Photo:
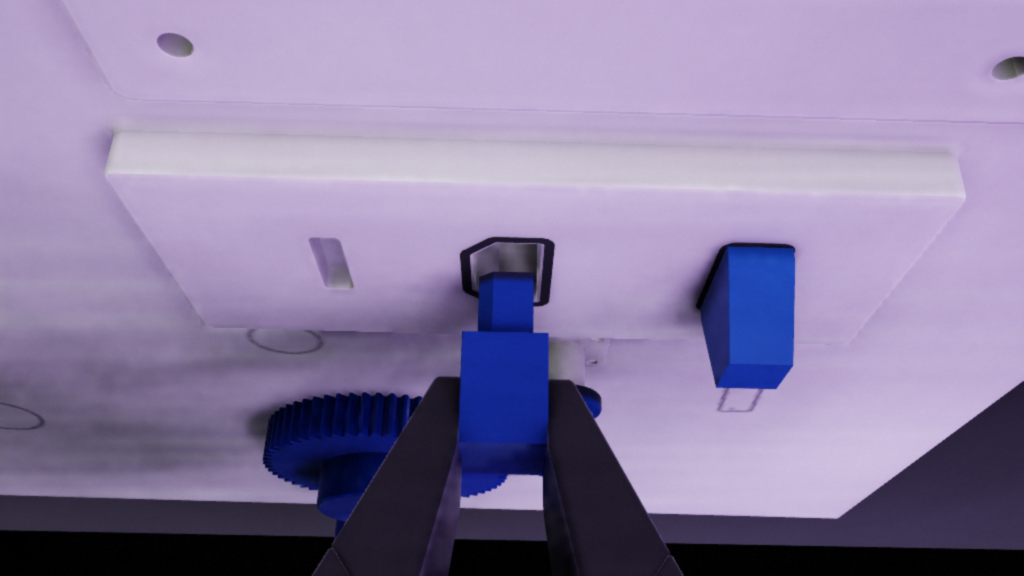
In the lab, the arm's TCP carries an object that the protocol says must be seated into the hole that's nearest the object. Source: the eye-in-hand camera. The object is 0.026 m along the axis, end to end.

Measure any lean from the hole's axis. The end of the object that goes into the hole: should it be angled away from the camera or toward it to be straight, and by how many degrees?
Away from the camera, 5°
